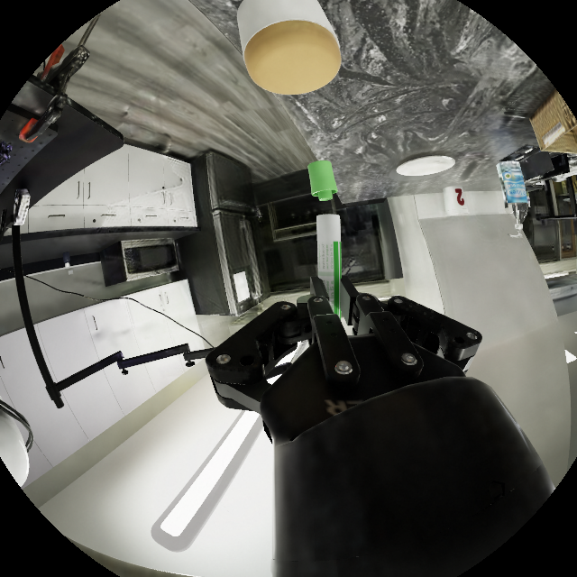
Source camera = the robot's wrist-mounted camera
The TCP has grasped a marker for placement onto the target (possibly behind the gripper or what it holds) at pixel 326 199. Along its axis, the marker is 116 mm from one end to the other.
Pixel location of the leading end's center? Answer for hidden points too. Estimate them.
(328, 215)

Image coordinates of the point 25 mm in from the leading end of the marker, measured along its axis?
(329, 250)

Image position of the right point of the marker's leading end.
(339, 215)

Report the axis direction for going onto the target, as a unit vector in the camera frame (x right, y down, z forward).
[-0.16, -0.97, -0.15]

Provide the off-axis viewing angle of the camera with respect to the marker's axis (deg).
82

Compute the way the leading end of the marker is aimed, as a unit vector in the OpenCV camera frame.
[-0.04, -0.99, -0.17]

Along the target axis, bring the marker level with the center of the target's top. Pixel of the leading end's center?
(325, 200)

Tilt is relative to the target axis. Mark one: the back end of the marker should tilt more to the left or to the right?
right

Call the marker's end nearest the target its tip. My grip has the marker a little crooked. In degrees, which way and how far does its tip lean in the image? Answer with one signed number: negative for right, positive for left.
-7°

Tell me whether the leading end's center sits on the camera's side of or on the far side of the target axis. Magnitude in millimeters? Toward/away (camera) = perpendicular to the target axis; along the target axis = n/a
Hard to tell from this view: somewhere between 2.0 mm to the camera's side and 13.0 mm to the far side. I'd look again from closer, or from another side.
